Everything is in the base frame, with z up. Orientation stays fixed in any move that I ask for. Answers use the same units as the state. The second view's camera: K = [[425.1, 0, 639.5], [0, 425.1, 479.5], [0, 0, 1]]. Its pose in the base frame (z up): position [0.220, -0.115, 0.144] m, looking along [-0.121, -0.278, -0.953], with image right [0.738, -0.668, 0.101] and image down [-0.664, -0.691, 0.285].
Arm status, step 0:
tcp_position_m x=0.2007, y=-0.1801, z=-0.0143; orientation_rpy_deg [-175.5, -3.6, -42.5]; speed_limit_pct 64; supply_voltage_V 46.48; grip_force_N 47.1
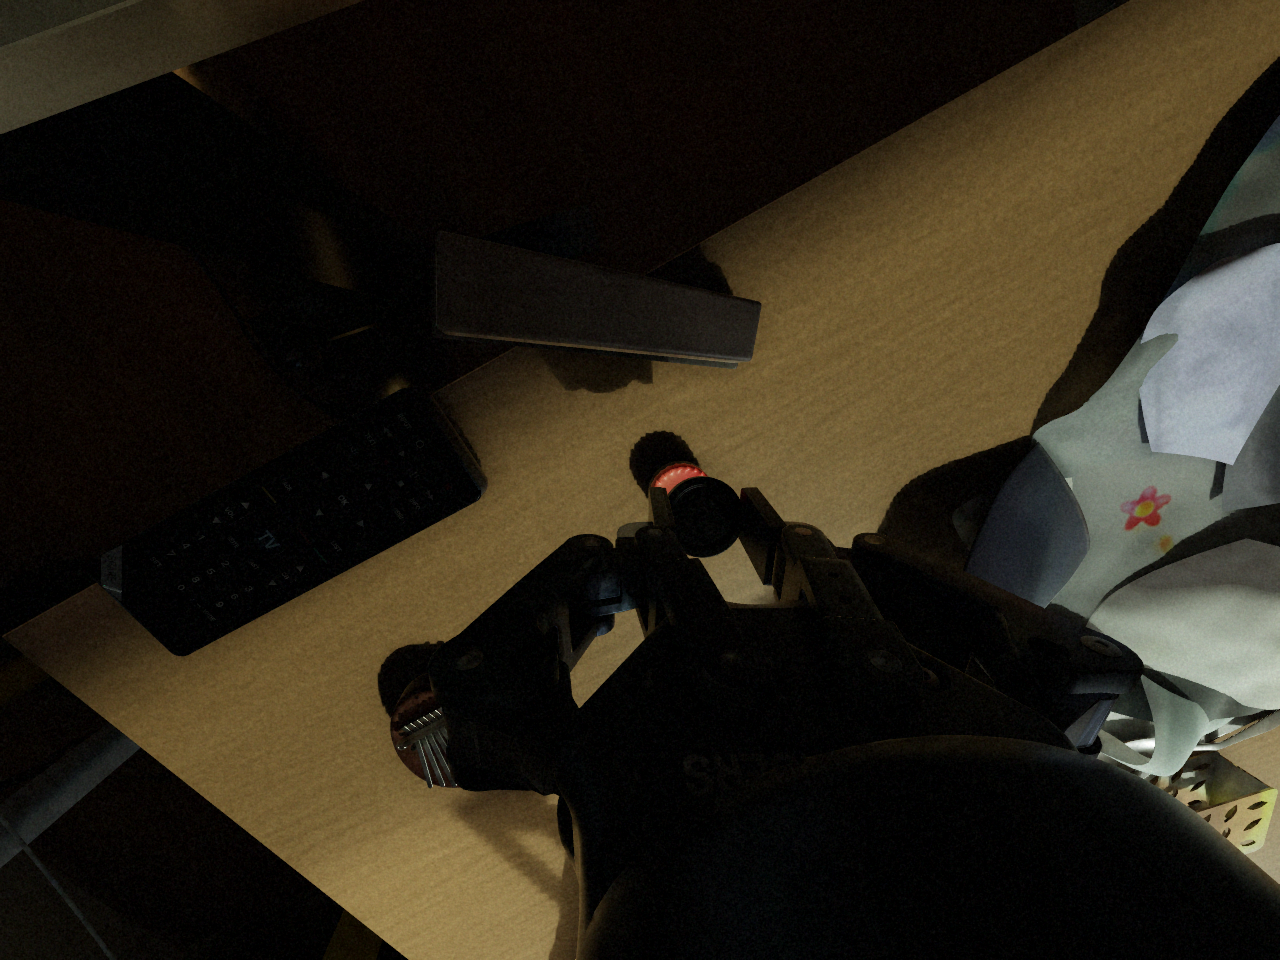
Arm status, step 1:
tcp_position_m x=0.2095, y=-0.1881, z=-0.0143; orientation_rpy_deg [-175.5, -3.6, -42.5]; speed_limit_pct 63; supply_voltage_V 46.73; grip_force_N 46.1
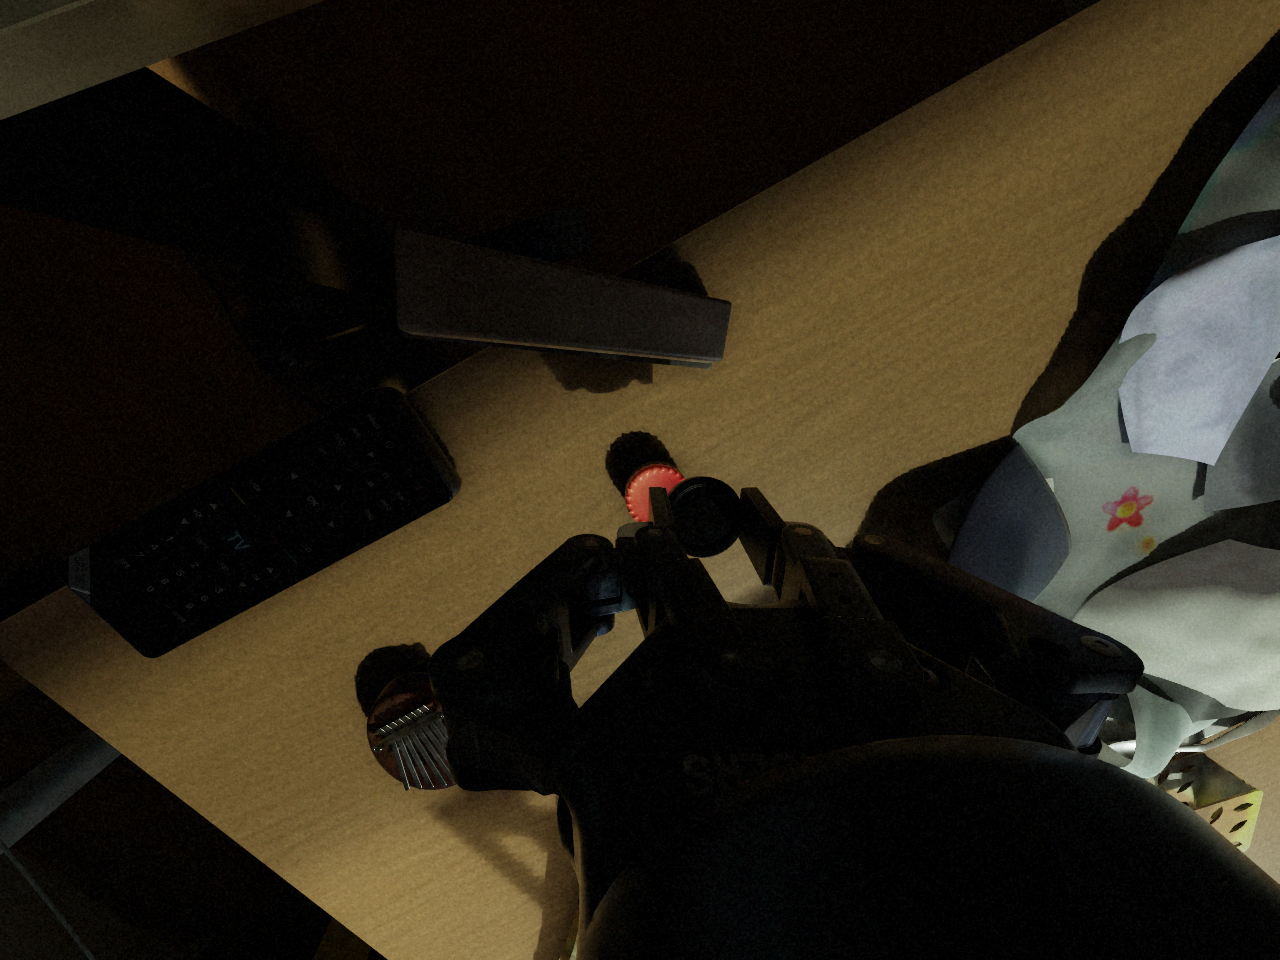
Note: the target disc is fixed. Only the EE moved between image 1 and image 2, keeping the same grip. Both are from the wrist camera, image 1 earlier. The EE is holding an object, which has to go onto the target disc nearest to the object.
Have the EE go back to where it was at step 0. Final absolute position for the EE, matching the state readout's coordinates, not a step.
x=0.2007, y=-0.1801, z=-0.0143
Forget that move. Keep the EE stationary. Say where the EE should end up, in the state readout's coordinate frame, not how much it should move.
x=0.2095, y=-0.1881, z=-0.0143
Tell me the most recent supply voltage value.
46.73 V
